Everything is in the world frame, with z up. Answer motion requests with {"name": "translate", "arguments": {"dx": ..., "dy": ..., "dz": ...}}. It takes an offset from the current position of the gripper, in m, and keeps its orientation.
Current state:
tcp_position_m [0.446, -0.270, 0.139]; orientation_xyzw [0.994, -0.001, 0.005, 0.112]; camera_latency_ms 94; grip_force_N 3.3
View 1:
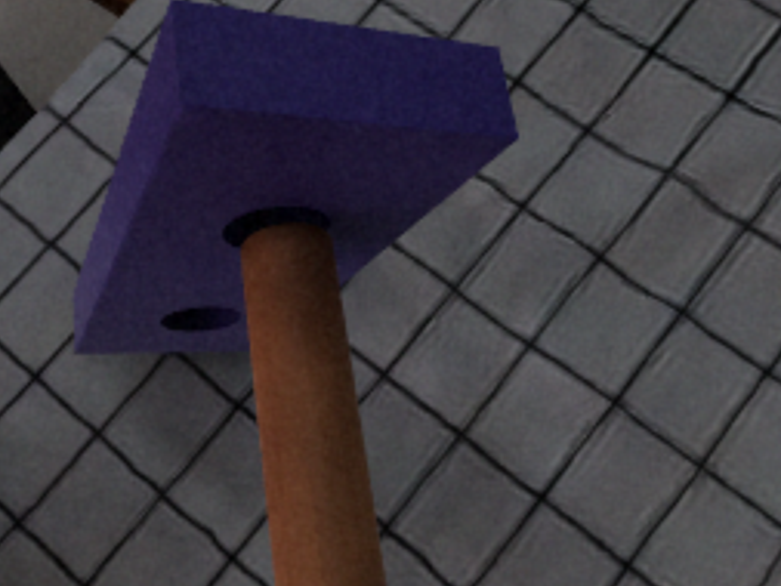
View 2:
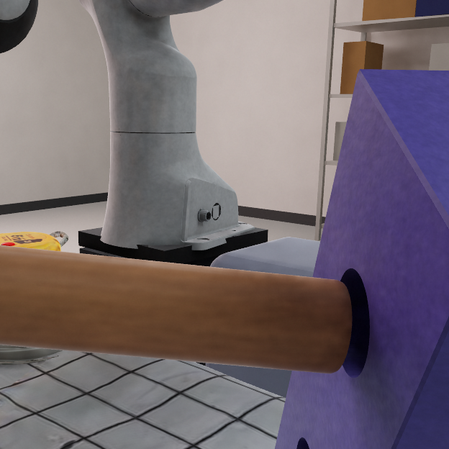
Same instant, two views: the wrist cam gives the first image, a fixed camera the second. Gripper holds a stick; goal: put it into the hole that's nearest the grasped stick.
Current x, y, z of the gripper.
[0.446, -0.270, 0.139]
